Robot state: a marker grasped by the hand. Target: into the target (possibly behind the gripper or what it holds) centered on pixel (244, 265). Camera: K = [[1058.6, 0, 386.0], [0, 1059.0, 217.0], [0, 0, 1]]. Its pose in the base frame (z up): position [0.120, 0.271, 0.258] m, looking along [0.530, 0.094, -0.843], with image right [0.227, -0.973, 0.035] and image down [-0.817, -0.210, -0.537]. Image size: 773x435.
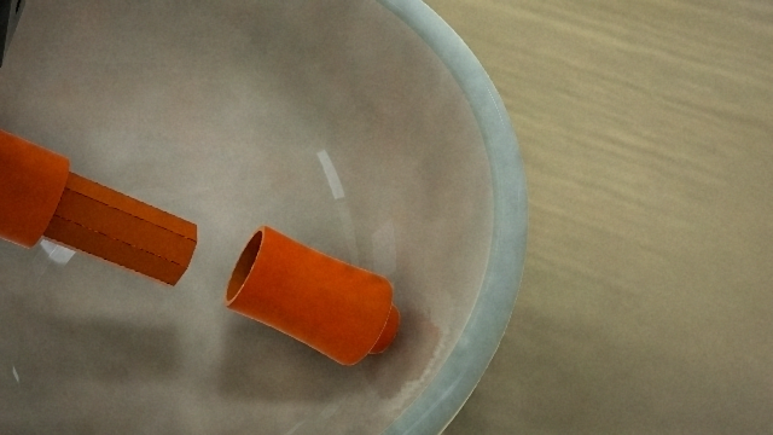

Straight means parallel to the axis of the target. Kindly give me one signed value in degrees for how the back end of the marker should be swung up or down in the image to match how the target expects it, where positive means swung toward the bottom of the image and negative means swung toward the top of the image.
-3°
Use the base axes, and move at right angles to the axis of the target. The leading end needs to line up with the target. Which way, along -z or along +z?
+z
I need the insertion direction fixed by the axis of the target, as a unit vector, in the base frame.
[0.00, -0.90, -0.45]
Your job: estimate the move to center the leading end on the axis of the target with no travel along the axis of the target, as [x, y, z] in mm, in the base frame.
[1.0, -2.3, 4.6]
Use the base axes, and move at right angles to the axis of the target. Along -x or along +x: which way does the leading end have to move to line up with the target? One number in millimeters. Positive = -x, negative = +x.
-1.0
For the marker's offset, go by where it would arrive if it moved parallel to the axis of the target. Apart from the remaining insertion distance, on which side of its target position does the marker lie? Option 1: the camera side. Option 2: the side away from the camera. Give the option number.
2
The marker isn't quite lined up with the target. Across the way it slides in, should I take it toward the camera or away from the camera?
toward
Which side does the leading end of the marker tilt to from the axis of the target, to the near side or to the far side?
far side
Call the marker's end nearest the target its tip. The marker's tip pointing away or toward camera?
away
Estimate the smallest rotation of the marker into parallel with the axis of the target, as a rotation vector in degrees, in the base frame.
[-8, 3, -6]
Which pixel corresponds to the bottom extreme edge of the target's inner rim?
(227,301)
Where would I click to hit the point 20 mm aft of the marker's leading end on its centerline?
(84,216)
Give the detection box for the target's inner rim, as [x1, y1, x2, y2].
[226, 230, 262, 301]
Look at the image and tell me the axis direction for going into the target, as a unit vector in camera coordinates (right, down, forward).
[0.86, 0.43, 0.29]
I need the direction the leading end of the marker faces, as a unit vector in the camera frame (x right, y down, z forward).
[0.80, 0.37, 0.46]
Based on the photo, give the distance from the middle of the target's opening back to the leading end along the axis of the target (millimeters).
11.2
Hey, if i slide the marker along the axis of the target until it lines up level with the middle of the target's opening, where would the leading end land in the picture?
(233,279)
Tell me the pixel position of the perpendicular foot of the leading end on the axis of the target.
(191,241)
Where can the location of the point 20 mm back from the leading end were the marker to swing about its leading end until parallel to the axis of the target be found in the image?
(83,211)
